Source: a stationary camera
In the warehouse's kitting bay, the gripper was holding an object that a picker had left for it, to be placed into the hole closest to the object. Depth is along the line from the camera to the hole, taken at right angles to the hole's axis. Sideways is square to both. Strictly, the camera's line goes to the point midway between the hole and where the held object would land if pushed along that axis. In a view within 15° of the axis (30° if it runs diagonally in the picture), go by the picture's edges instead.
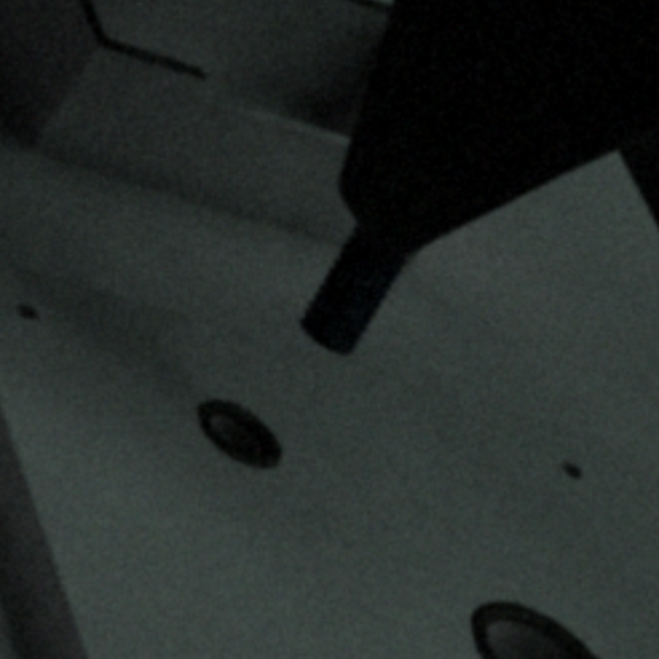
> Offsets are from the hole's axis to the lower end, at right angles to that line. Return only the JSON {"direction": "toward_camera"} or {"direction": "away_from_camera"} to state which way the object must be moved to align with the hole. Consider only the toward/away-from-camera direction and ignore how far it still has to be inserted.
{"direction": "away_from_camera"}

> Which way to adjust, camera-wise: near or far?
Far.

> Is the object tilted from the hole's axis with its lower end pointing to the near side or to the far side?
near side

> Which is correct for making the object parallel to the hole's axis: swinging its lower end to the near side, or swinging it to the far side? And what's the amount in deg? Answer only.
9 degrees to the far side

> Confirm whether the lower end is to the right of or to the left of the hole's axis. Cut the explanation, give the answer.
right

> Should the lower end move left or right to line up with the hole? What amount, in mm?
2.1 mm left

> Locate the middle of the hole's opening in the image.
(239, 432)

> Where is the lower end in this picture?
(325, 338)

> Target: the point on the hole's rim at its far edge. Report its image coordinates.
(248, 419)

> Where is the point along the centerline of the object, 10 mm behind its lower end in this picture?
(362, 274)

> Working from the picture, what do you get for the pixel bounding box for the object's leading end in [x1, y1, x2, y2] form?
[297, 320, 352, 355]

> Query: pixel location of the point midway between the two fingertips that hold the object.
(363, 208)

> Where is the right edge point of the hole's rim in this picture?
(267, 452)

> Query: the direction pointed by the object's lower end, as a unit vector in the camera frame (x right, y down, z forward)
[-0.47, 0.83, 0.31]

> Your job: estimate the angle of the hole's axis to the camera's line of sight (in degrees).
62

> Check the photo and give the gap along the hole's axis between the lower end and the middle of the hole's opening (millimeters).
20.1

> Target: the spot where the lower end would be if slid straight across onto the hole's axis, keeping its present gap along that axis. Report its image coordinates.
(317, 320)

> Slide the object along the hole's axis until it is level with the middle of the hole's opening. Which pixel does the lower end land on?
(246, 450)

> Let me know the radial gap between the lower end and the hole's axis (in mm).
3.5
